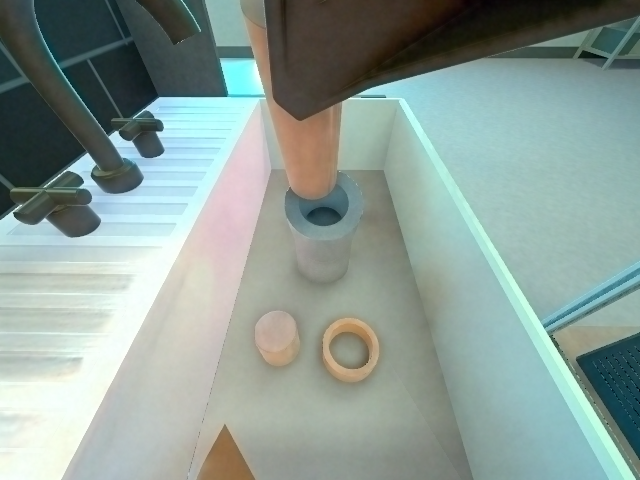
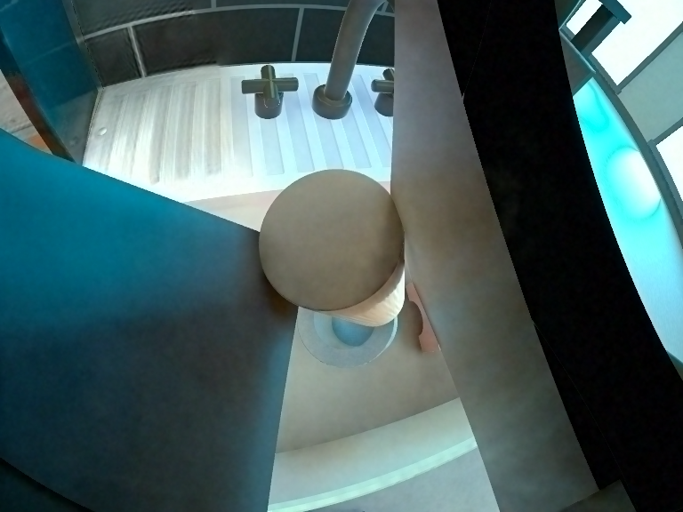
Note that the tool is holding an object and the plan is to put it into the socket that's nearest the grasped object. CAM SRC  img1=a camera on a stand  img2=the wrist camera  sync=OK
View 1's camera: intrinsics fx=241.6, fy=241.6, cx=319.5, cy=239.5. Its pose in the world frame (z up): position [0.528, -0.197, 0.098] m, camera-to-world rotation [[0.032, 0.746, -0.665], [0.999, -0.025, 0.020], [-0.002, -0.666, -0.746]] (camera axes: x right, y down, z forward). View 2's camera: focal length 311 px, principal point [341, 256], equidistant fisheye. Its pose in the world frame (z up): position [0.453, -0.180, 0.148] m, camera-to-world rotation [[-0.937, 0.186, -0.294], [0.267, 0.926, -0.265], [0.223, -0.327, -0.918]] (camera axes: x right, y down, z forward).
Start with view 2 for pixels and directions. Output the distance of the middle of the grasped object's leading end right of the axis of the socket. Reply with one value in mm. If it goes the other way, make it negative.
14

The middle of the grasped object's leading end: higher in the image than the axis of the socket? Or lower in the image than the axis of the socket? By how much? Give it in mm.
10 mm higher

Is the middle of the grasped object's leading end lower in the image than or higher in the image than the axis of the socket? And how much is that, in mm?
10 mm higher

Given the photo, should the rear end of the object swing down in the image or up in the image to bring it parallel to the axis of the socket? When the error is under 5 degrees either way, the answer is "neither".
neither

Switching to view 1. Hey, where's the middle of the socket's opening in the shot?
[323, 202]

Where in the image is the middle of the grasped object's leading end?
[312, 178]

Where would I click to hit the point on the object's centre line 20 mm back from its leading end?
[310, 158]

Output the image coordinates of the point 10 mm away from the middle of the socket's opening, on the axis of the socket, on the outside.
[323, 194]

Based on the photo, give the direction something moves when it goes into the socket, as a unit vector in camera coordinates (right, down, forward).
[0.01, 0.30, 0.96]

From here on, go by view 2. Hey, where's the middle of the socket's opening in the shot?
[344, 318]

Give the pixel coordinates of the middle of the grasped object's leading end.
[373, 295]

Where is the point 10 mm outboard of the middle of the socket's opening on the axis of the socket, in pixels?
[340, 317]

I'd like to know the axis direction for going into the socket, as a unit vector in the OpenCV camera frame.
[0.19, 0.24, 0.95]

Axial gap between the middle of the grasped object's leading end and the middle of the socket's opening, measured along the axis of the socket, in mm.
1 mm

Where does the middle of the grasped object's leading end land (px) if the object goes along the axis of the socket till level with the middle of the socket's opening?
[373, 295]

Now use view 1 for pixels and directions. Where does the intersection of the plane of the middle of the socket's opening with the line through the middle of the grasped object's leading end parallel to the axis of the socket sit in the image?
[312, 179]
